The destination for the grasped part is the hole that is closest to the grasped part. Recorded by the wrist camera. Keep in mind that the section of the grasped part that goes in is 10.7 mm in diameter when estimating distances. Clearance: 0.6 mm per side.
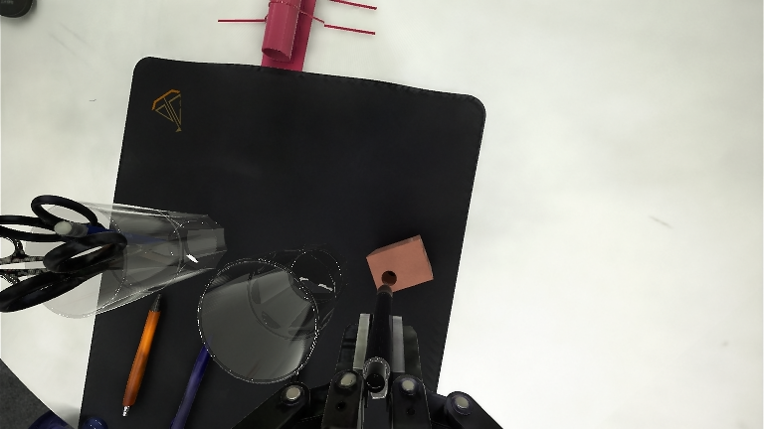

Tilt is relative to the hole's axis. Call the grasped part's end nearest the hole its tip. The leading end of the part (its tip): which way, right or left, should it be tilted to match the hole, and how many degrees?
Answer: Right, 5°

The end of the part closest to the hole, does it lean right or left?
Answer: It leans left.

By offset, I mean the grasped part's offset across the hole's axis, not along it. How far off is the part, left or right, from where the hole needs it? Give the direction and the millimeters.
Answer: 2.0 mm left

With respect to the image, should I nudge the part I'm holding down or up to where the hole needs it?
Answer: up

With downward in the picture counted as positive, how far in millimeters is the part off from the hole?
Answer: +4.1 mm
